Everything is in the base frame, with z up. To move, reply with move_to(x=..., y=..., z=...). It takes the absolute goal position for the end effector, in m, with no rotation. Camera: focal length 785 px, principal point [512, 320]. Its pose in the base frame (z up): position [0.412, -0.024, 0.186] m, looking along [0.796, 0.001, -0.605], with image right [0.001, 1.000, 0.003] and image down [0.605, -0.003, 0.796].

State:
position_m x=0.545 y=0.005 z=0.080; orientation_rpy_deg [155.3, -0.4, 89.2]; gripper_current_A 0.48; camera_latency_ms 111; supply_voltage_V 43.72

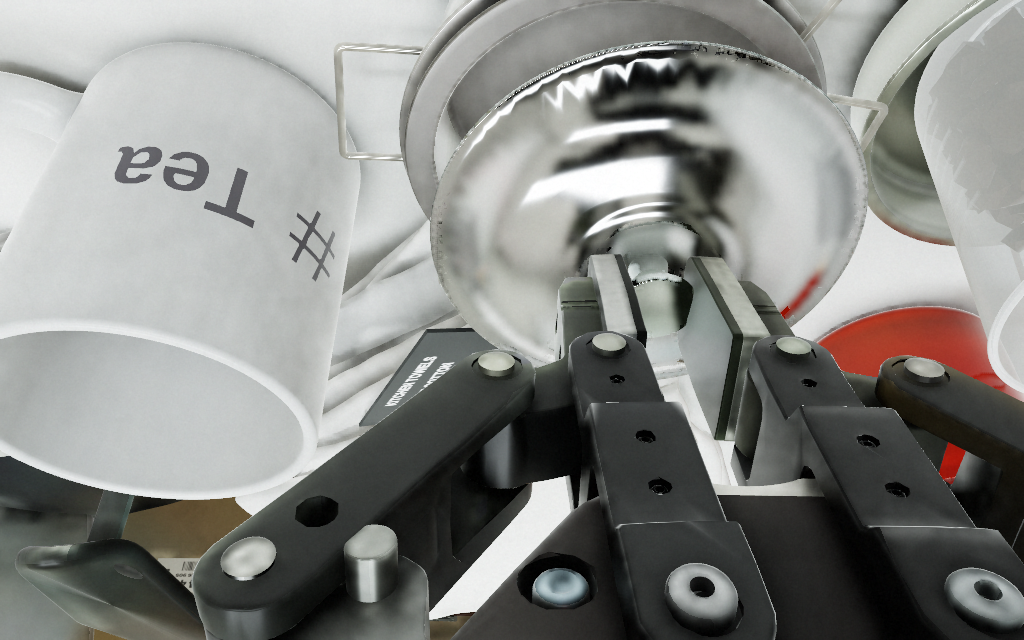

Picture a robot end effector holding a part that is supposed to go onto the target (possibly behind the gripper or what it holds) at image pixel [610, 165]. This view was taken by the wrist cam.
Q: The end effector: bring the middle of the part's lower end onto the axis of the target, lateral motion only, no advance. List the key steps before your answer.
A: Now at x=0.545 y=0.005 z=0.080
Move by x=-0.004 y=-0.006 z=0.000
x: 0.545 - 0.004 = 0.541
y: 0.005 - 0.006 = -0.001
z: 0.080 + 0.000 = 0.080
Final answer: move_to(x=0.541, y=-0.001, z=0.080)

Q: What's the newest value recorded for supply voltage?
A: 43.72 V
